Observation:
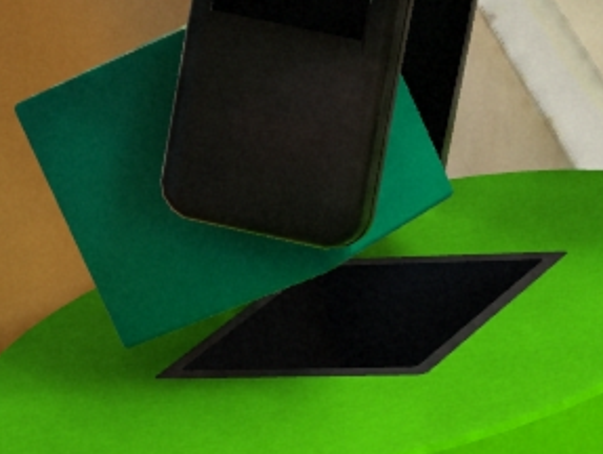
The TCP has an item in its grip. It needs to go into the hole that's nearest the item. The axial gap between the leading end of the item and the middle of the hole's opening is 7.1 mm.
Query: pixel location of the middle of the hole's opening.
(363,314)
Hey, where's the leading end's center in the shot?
(291,272)
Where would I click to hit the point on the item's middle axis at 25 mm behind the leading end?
(196,63)
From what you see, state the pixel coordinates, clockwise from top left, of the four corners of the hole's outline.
(178,370), (314,266), (544,258), (416,367)
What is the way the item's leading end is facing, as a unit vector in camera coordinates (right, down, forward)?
[0.41, 0.90, 0.12]
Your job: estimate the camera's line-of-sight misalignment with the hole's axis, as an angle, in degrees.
71°
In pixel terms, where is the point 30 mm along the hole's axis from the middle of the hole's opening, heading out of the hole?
(301,57)
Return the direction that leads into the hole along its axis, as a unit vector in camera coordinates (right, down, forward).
[0.22, 0.92, 0.34]
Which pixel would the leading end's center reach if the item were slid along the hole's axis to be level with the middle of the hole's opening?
(306,331)
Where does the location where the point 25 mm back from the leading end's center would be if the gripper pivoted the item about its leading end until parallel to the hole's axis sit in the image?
(238,55)
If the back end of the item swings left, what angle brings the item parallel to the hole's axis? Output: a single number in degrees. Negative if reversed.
-11
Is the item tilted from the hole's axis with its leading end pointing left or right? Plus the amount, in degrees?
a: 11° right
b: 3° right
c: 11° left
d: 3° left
a
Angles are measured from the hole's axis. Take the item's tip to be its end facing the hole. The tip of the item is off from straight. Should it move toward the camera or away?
away
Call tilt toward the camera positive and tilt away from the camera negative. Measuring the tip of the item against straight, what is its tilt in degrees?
+13°
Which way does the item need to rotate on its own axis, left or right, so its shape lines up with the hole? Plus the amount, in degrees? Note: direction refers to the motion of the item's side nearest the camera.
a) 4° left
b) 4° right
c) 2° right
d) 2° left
d
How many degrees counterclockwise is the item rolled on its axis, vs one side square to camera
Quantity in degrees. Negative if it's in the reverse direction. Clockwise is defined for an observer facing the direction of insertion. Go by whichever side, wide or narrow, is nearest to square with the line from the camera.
-35
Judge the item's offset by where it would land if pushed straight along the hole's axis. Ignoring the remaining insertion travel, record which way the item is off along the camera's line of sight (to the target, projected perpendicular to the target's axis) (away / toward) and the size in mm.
Toward, 1 mm
